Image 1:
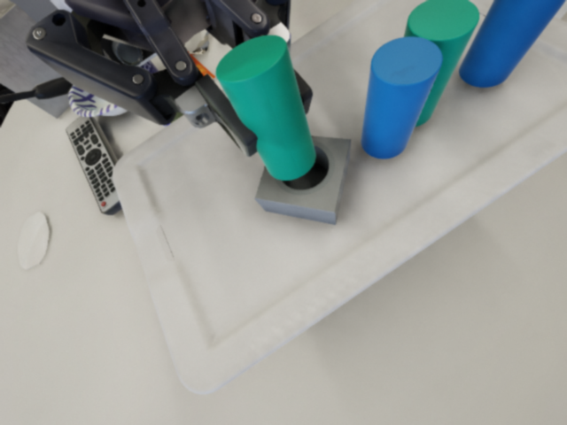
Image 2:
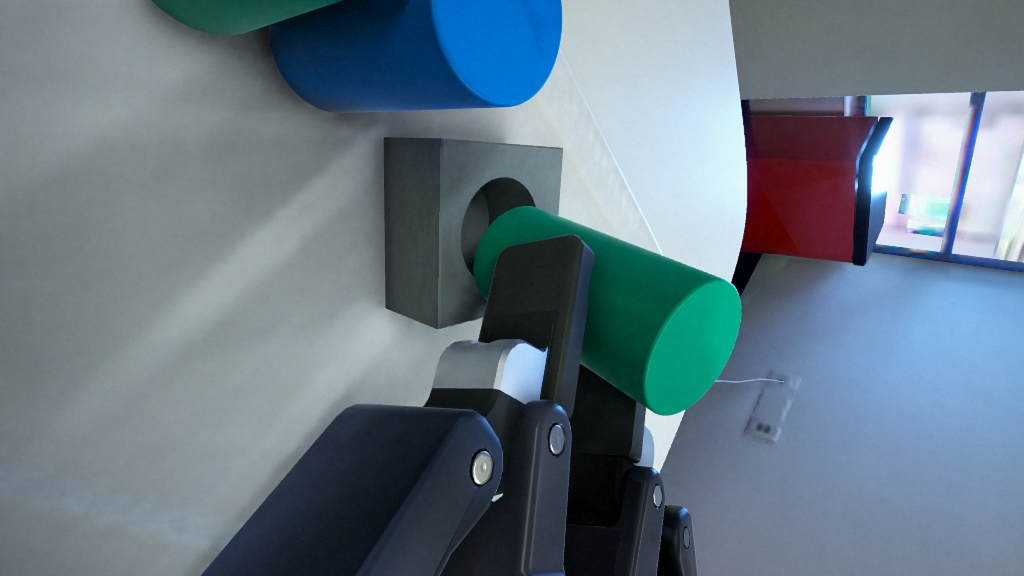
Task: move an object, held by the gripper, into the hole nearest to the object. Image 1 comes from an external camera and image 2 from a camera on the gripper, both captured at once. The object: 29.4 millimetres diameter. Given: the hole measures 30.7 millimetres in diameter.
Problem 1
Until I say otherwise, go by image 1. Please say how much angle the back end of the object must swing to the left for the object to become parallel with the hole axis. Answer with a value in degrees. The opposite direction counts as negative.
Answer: -2

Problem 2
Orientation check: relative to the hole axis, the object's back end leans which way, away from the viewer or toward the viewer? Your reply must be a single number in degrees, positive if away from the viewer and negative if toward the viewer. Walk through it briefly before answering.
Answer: If it were straight, the object would be seen about 33° from end-on
It's seen about 45° from end-on
Its back end leans 45 - 33 = 12° away from the viewer, so its leading end points toward the viewer
Answer: 12

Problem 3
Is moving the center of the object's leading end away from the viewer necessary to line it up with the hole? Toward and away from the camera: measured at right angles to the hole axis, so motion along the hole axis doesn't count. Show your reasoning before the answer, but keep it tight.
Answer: Image 1: leading end at [291, 160], hole at [302, 166]
Image 2: leading end at [517, 257], hole at [502, 232]
Let g be the gap along the axis, d the offset away from image 1's camera, and s the offset to the right in image 1
s ≈ -5.5 mm
In image 1 it looks 5.2 mm out along the axis: 0.51 g + 0.86 d + 0.03 s = 5.2
In image 2 it looks 5.4 mm out along the axis: 0.72 g - 0.52 d - 0.46 s = 5.4
Solving: g = 5.9 mm, d = 2.7 mm
Answer: No
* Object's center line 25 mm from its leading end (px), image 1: [277, 127]
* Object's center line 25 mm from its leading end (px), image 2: [578, 289]
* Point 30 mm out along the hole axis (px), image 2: [589, 249]
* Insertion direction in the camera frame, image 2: [-0.72, -0.20, 0.66]
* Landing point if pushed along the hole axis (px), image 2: [502, 254]
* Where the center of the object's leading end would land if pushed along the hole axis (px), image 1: [292, 165]

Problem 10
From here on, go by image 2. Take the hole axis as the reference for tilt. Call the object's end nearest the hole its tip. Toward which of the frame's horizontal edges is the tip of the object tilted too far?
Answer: Toward the top edge

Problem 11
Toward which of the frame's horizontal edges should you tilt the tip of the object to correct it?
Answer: Toward the bottom edge
